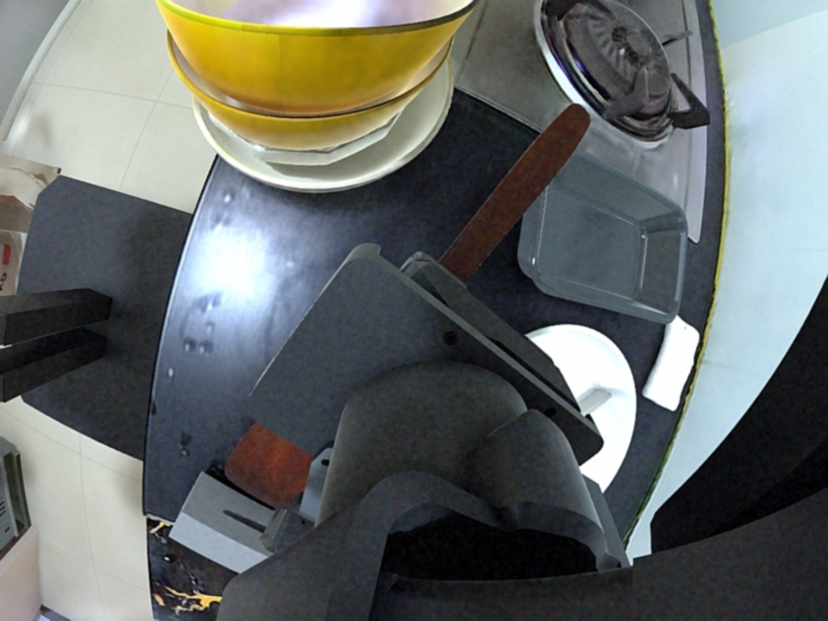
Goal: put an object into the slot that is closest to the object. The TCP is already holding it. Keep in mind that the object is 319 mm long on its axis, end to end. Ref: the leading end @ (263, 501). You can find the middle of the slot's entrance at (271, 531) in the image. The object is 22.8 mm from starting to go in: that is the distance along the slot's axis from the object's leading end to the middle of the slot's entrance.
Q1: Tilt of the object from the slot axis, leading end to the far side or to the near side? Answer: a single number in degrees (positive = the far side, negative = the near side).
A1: -5
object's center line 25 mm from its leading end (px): (279, 482)
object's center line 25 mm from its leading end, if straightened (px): (278, 484)
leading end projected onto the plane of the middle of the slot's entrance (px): (252, 515)
